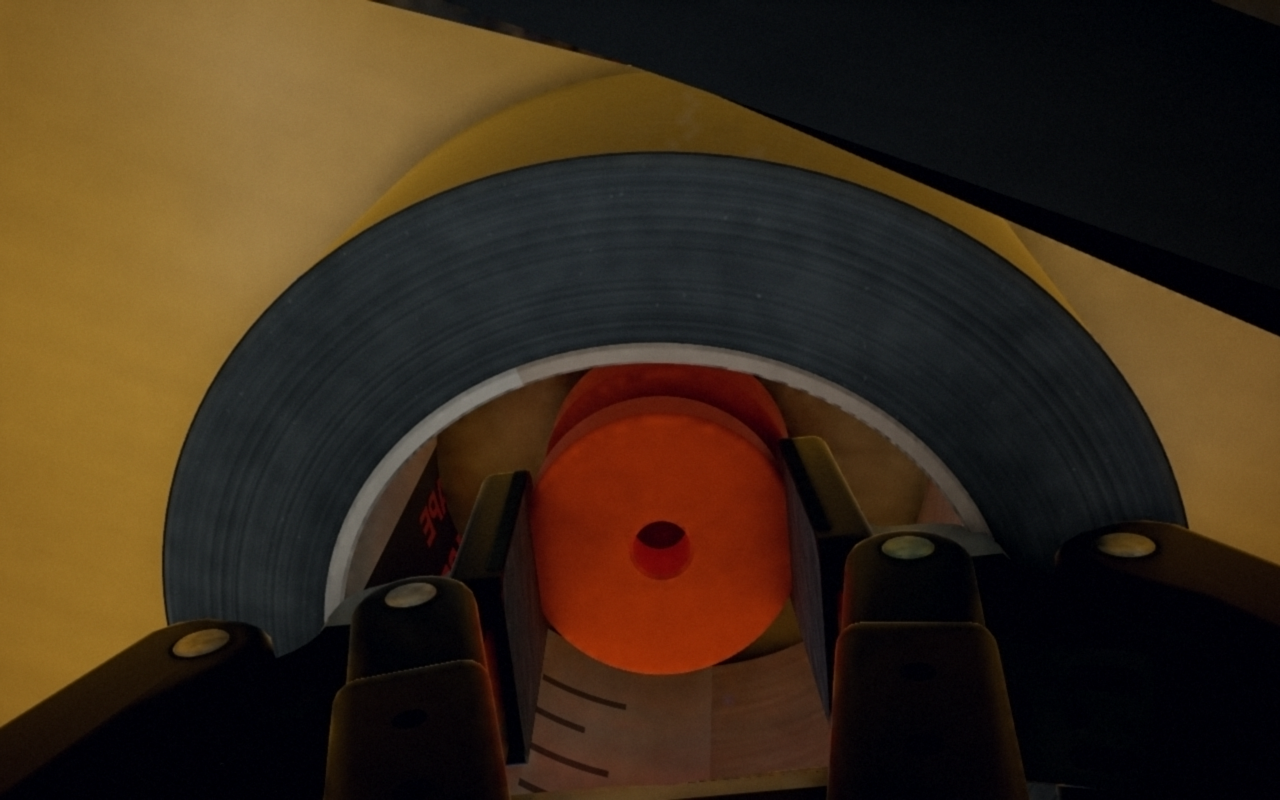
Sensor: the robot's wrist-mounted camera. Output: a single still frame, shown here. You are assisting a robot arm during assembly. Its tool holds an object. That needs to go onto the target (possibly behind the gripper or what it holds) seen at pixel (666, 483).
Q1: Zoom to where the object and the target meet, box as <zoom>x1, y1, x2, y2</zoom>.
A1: <zoom>500, 310, 980, 790</zoom>
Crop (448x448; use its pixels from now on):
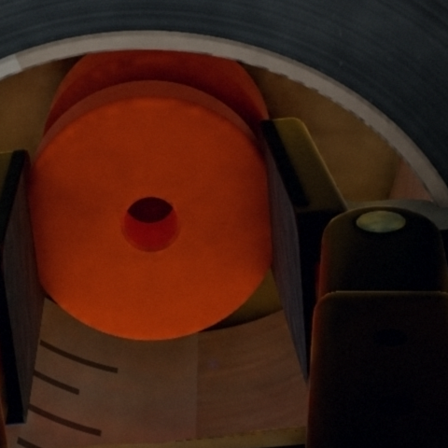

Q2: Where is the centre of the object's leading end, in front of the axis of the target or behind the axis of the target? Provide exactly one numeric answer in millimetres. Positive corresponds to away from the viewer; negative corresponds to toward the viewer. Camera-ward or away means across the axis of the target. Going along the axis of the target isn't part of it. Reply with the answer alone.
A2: 0.3

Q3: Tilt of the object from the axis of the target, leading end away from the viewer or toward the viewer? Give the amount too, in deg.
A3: Away, 11°

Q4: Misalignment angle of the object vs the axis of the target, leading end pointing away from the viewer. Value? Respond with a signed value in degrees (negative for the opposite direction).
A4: 11

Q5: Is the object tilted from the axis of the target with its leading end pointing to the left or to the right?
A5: Left
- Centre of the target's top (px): [155, 161]
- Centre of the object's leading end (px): [149, 198]
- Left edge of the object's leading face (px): [26, 187]
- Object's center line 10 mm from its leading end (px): [151, 223]
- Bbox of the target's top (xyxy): [41, 54, 273, 259]
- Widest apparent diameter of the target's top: 232 px
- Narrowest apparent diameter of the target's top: 203 px
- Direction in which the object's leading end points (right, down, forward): [-0.01, -0.25, 0.97]
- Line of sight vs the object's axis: 20°

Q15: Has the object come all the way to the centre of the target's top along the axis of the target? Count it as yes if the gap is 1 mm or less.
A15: No
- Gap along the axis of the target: 10.5 mm
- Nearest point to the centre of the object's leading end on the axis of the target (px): [152, 196]
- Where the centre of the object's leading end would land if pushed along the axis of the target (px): [153, 163]
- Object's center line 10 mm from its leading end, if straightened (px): [145, 235]
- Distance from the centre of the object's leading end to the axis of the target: 0.5 mm
